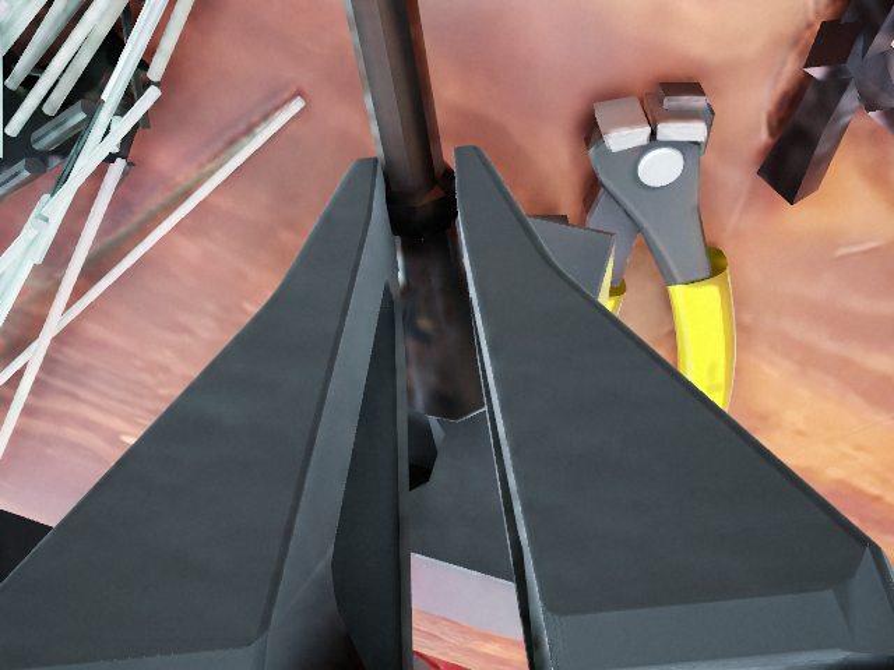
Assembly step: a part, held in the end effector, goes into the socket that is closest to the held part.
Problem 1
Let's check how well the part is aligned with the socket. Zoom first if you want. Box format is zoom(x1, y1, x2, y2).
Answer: zoom(170, 70, 710, 610)
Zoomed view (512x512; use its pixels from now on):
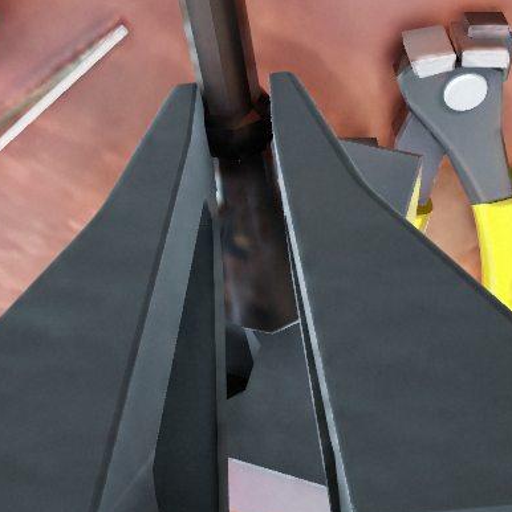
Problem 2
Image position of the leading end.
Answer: (270, 303)
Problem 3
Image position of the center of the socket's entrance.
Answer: (197, 352)
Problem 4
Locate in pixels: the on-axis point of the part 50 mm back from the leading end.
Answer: (219, 39)
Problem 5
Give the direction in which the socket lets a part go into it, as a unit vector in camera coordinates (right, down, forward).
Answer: [0.08, 0.44, 0.89]
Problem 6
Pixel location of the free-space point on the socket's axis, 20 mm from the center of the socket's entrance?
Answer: (178, 305)
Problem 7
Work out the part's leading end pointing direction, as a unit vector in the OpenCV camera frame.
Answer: [0.13, 0.68, 0.72]
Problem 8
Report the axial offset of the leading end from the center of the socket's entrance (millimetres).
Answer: 7.2 mm
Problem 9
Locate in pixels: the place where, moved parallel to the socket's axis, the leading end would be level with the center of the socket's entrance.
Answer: (273, 320)
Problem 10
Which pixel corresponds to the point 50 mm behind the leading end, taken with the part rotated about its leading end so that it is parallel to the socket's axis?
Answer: (237, 130)
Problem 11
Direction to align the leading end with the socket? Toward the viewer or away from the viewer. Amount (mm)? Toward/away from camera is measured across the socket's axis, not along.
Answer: Toward, 1.6 mm
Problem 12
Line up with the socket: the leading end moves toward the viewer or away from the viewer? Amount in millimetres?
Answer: Toward, 1.6 mm
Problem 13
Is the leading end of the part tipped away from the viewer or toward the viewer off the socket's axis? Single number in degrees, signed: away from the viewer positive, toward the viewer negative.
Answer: -18
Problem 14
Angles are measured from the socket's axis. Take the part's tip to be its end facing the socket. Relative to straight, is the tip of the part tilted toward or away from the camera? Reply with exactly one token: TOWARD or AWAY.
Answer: TOWARD
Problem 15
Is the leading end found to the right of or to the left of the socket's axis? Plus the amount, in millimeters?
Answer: Right, 13.6 mm
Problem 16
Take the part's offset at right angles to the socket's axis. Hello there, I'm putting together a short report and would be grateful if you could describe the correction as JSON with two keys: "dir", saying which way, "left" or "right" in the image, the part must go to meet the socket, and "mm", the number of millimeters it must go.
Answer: {"dir": "left", "mm": 13.6}
